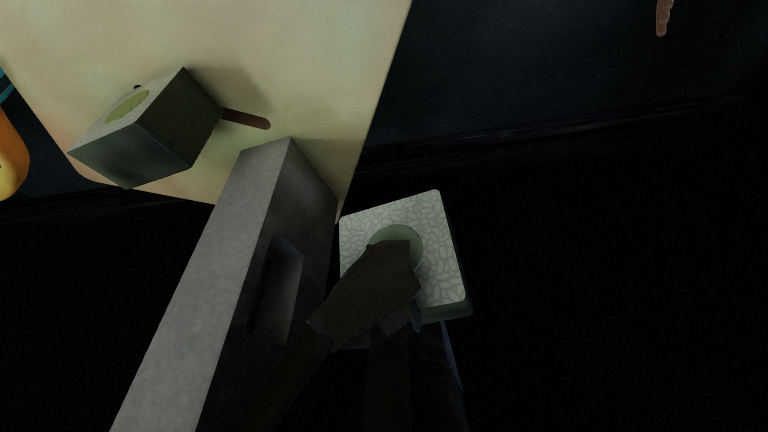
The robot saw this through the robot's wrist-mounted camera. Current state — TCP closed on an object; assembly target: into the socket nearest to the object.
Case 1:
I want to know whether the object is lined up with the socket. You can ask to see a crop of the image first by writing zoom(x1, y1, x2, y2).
zoom(200, 122, 510, 432)
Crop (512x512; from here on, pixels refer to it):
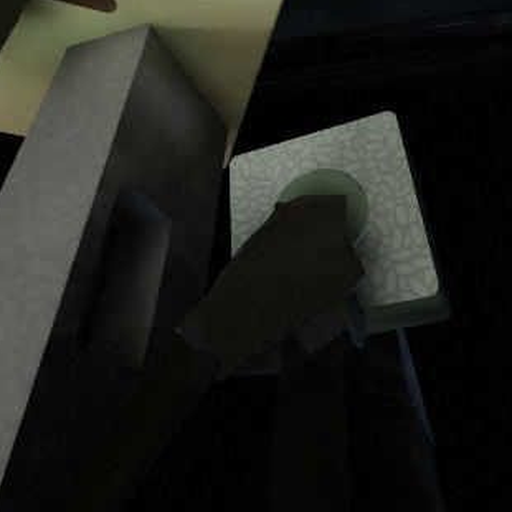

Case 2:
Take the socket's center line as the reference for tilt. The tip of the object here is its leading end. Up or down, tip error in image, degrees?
Down 5.1°

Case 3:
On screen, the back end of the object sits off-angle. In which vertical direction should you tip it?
Down

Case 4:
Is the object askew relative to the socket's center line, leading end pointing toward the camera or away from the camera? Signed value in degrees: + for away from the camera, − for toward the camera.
-0.9

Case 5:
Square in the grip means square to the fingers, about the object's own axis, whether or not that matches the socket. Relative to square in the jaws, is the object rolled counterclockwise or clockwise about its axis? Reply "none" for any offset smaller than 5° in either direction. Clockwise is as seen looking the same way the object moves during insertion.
none

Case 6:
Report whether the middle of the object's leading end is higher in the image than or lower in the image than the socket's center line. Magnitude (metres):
0.000 m

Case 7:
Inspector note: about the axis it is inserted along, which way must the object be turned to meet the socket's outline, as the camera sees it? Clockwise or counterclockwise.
clockwise

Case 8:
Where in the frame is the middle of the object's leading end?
(253, 253)

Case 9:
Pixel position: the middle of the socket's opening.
(131, 271)

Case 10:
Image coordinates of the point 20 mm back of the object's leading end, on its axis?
(341, 232)

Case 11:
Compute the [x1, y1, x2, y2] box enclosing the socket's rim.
[72, 177, 172, 370]

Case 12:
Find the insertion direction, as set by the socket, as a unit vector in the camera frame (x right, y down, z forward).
[-0.94, 0.18, 0.28]

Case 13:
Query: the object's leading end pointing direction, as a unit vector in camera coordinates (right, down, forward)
[-0.93, 0.27, 0.24]

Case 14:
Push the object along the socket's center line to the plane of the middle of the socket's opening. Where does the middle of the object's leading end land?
(130, 270)

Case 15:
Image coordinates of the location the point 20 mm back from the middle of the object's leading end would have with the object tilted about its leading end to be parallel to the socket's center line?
(342, 240)
